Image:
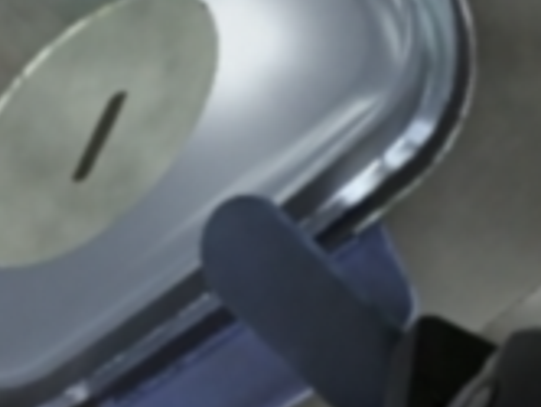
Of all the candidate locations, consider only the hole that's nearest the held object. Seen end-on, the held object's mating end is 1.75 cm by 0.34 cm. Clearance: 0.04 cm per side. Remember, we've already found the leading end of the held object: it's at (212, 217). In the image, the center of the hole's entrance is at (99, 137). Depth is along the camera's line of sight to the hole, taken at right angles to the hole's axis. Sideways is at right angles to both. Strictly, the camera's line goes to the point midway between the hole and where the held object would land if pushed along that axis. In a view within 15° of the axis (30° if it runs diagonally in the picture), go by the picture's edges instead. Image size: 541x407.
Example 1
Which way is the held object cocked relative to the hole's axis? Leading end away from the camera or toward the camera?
Away
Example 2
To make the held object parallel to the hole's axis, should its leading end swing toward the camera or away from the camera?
Toward
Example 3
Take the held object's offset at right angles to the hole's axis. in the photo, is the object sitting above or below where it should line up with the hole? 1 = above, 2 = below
1
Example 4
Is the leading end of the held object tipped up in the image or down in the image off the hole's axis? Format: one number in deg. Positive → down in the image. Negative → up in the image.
-3
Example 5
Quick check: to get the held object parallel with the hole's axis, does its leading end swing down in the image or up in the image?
Down
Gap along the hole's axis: 25.2 mm
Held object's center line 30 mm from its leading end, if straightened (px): (362, 342)
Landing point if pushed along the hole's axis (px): (102, 122)
